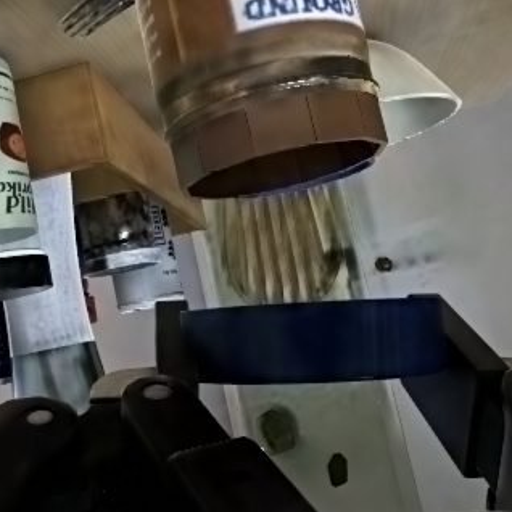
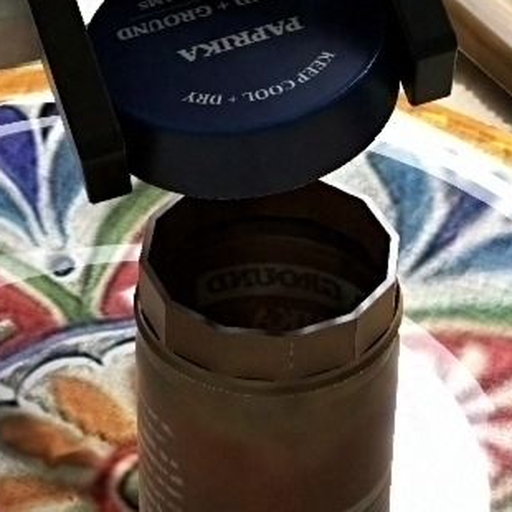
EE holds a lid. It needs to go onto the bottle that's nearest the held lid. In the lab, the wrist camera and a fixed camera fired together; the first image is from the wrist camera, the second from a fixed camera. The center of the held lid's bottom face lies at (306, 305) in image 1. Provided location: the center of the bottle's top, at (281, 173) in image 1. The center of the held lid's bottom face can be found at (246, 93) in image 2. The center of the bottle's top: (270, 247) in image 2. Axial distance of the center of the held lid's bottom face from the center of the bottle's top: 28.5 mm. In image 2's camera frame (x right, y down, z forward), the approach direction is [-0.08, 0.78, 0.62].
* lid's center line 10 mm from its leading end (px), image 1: (310, 356)
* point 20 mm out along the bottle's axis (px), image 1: (303, 264)
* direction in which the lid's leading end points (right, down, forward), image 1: [-0.05, -0.99, 0.13]
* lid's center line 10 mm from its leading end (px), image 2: (239, 47)
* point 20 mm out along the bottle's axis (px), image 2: (273, 157)
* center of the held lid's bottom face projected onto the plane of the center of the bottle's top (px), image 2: (244, 223)
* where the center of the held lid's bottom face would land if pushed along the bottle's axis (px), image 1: (275, 168)
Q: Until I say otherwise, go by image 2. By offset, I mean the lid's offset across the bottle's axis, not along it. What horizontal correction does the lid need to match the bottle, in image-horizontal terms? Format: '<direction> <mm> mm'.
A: right 4.6 mm
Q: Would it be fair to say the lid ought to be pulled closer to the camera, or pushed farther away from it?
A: pulled
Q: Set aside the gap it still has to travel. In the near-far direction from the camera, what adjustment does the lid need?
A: Move it nearer the camera.
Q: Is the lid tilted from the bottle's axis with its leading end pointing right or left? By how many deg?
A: 8 degrees right
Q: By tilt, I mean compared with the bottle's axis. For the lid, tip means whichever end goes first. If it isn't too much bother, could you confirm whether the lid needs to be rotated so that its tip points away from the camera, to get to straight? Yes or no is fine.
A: No
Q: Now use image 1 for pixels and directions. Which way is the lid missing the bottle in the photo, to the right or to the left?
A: It's missing it to the left.
